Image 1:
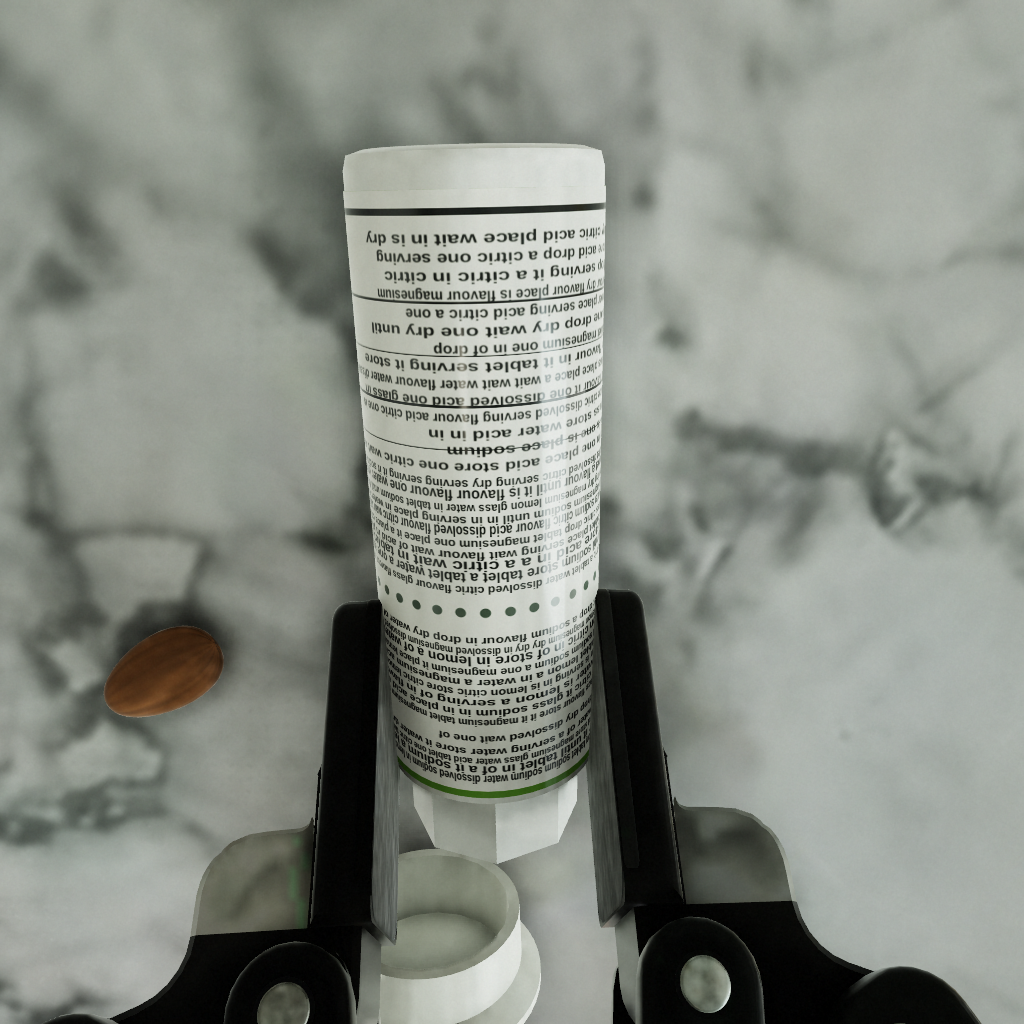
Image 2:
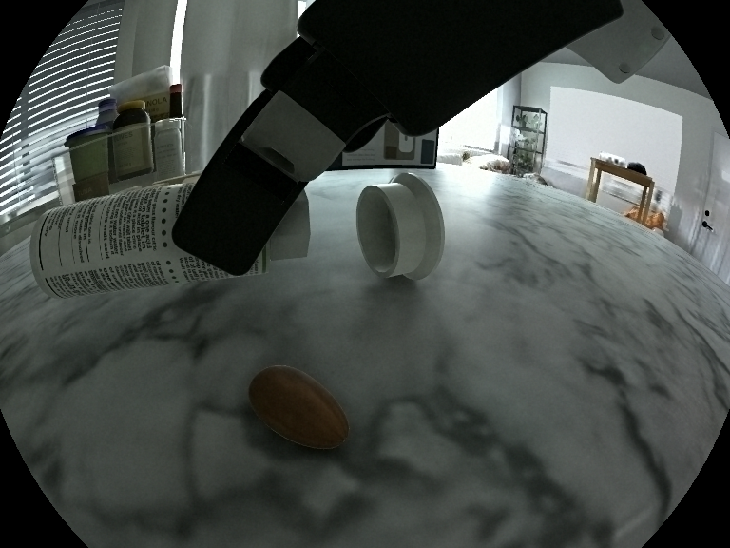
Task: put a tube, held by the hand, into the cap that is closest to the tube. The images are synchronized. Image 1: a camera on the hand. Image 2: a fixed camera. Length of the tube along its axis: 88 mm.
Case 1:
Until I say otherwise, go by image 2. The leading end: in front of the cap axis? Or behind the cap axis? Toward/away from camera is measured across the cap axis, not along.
behind
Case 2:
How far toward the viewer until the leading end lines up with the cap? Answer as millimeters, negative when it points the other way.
+9.2
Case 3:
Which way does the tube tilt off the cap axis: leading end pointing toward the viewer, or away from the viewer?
away
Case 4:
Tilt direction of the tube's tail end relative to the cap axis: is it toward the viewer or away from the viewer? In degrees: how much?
3° toward
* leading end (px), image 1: (495, 803)
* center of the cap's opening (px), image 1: (427, 907)
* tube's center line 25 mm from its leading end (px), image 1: (490, 655)
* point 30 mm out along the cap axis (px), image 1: (419, 733)
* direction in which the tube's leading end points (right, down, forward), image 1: [0.02, 0.93, 0.36]
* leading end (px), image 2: (301, 221)
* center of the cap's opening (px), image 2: (374, 232)
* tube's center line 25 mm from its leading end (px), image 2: (220, 227)
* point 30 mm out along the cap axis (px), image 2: (276, 250)
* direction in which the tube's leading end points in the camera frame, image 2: [0.90, -0.11, 0.43]
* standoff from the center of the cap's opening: 20.0 mm
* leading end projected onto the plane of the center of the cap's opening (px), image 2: (359, 212)
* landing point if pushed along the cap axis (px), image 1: (498, 919)
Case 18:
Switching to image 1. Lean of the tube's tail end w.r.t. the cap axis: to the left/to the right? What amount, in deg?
1° left
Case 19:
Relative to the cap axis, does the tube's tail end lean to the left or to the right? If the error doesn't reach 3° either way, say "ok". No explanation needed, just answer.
ok
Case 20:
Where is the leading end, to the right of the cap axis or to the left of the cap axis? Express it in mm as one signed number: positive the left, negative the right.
-10.8
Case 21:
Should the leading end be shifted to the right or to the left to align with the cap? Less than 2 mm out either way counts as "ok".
left
